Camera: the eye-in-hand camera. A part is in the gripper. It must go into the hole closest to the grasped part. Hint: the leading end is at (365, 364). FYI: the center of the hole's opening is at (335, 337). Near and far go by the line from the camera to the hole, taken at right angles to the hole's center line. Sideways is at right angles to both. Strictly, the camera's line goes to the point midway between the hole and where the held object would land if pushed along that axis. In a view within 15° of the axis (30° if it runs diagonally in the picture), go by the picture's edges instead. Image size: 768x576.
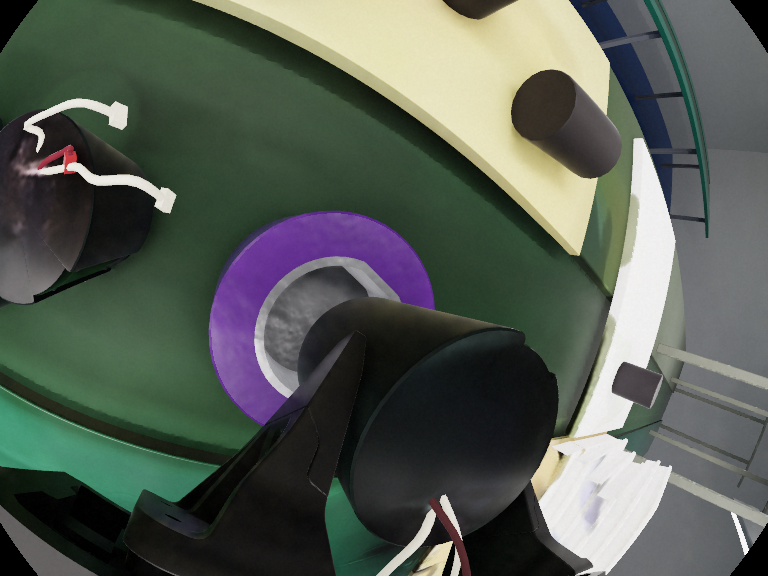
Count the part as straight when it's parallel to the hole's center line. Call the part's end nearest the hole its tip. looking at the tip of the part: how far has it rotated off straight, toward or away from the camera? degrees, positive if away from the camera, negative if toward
+10°
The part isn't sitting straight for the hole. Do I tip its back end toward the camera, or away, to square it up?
Away
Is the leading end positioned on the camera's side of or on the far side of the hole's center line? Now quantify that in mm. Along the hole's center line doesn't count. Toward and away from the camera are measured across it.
far side, 20 mm
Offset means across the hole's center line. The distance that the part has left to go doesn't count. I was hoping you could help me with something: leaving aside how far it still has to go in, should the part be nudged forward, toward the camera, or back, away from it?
forward
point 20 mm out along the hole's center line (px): (348, 350)
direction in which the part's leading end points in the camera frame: [-0.38, -0.05, 0.92]
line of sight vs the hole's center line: 28 degrees
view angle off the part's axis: 25 degrees
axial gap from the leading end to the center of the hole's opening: 10 mm
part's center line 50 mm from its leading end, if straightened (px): (414, 409)
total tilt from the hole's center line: 10 degrees
